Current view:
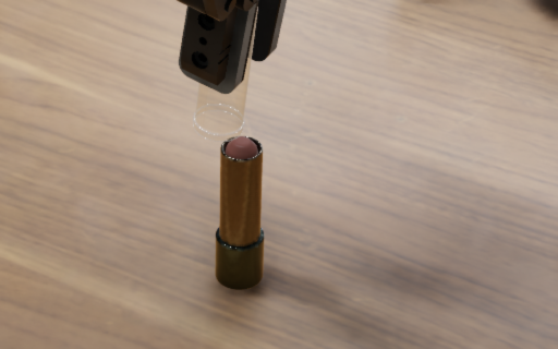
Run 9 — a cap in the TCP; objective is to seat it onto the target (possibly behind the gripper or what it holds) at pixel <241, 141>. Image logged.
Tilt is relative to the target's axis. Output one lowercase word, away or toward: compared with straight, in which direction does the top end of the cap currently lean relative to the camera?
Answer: toward
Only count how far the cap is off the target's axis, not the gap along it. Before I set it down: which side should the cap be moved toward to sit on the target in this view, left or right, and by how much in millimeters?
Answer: Right, 8 millimeters
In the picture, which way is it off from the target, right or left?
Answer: left
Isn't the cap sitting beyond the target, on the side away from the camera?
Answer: Yes
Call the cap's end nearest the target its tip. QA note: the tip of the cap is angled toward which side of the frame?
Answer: Left
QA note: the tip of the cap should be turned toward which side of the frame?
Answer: Right
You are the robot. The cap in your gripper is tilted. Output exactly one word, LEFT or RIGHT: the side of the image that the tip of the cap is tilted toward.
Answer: LEFT
